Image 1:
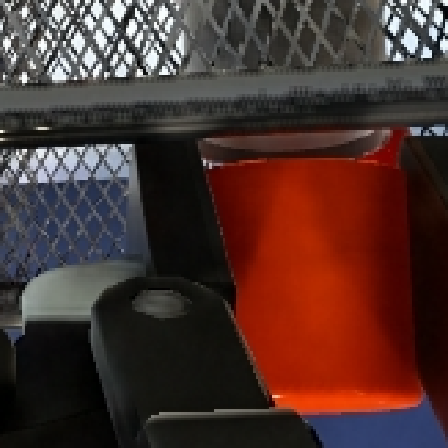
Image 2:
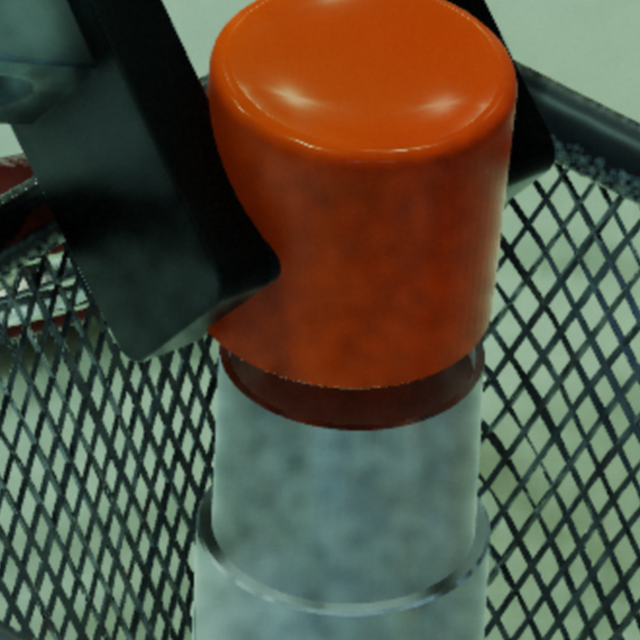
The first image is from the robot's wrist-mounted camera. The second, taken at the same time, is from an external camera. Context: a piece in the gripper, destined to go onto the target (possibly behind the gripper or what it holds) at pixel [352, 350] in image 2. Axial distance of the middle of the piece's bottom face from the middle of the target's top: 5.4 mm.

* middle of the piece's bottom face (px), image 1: (288, 182)
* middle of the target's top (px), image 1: (287, 142)
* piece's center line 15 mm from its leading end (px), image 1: (294, 314)
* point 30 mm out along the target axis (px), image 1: (300, 402)
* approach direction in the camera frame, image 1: [0.01, -0.96, 0.30]
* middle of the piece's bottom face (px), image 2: (339, 294)
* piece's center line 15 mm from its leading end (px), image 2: (354, 159)
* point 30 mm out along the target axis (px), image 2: (365, 68)
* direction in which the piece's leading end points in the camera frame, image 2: [-0.07, 0.78, 0.63]
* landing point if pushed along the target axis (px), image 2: (337, 343)
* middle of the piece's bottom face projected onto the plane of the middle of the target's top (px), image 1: (286, 137)
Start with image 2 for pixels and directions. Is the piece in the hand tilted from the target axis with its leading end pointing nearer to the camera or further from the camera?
further
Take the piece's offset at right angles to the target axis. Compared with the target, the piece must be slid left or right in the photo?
Right
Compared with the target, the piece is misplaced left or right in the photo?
Left
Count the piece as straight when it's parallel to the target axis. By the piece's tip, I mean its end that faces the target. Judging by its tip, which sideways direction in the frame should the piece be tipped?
Right
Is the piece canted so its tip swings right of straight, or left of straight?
Left
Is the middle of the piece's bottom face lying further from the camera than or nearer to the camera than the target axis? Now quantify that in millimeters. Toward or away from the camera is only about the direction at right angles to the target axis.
1 mm further
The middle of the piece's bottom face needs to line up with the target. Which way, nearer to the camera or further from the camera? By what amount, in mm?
1 mm nearer
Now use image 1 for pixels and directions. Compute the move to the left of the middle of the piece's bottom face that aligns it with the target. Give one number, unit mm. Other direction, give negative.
0
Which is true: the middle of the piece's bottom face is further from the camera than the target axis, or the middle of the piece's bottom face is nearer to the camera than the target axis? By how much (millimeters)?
2 mm nearer
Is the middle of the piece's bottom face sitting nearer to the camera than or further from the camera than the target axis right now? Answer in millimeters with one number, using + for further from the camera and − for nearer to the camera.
-2
